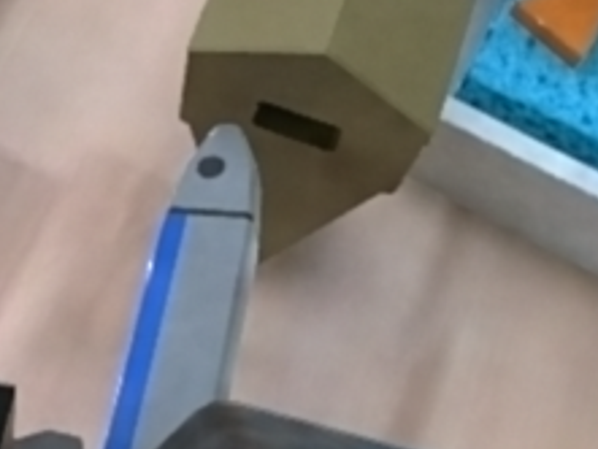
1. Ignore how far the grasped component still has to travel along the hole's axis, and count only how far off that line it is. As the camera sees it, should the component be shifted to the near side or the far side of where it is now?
the far side
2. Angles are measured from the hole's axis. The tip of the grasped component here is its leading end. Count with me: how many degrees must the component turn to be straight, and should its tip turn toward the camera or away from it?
11 degrees, toward the camera.
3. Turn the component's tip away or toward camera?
toward
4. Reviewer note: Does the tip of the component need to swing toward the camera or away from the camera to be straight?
The tip needs to swing 11° toward the camera.
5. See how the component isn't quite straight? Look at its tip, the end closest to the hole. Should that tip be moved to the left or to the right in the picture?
Right
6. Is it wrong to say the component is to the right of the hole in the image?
Yes
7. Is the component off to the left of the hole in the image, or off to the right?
It's off to the left.
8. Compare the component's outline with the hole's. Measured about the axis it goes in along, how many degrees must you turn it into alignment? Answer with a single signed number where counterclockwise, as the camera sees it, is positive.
-17 degrees
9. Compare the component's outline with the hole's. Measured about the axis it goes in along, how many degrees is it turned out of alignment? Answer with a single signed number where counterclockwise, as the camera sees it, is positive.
+17 degrees
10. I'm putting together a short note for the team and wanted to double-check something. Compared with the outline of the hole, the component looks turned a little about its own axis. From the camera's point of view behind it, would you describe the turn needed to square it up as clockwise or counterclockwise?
Clockwise
